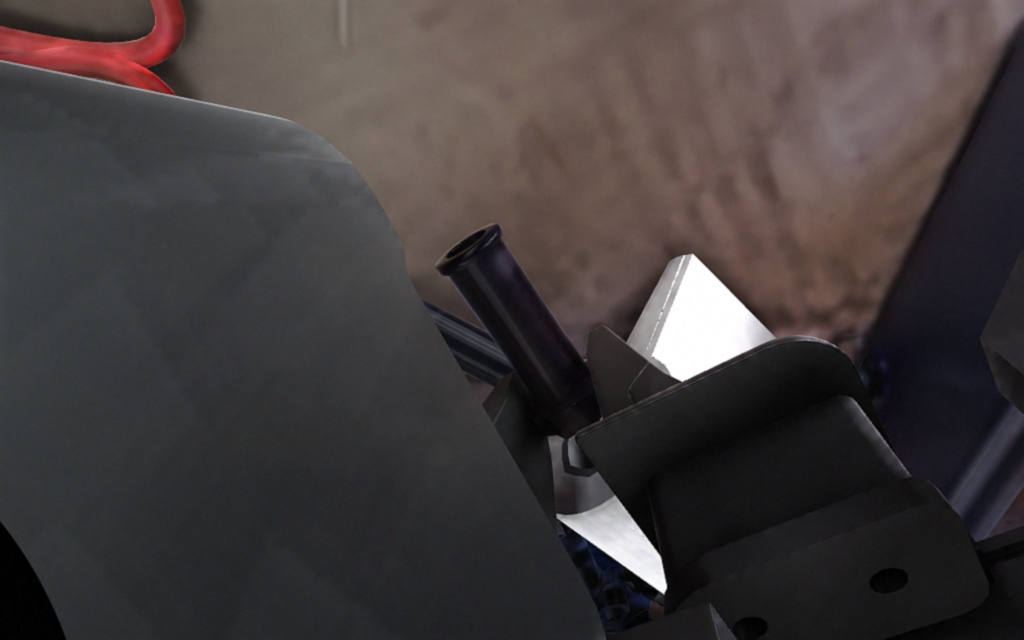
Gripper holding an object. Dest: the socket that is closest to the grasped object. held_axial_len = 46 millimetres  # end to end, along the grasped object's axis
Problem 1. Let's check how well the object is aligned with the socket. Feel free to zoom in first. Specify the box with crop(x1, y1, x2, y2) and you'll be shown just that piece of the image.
crop(390, 200, 770, 580)
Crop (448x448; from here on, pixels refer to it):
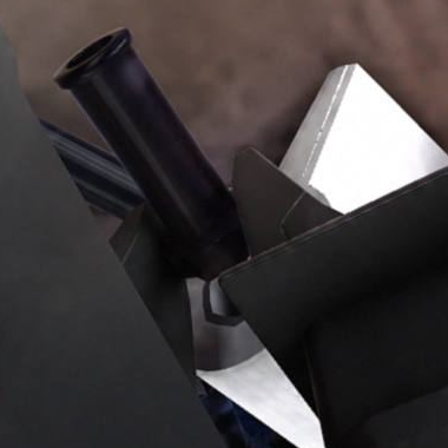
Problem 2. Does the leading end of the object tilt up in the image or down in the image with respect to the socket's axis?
down
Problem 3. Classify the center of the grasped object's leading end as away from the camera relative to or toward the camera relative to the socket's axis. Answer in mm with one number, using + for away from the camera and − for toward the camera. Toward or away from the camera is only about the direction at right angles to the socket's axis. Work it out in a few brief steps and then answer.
Leading end at (225, 248), socket at (246, 271)
Gap along the axis ≈ 9.8 mm
Pushed straight in, it lands at (260, 276)
Its miss has a component of 13.6 px toward the camera
Scale that way ≈ 2.77 px/mm
Offset = 13.6 / 2.77 = 4.9 mm
Answer: -4.9
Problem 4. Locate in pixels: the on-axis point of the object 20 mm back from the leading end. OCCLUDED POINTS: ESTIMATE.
(169, 168)
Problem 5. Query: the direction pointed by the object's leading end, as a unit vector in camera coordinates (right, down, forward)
[0.54, 0.78, 0.31]
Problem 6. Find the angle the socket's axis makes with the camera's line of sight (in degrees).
58
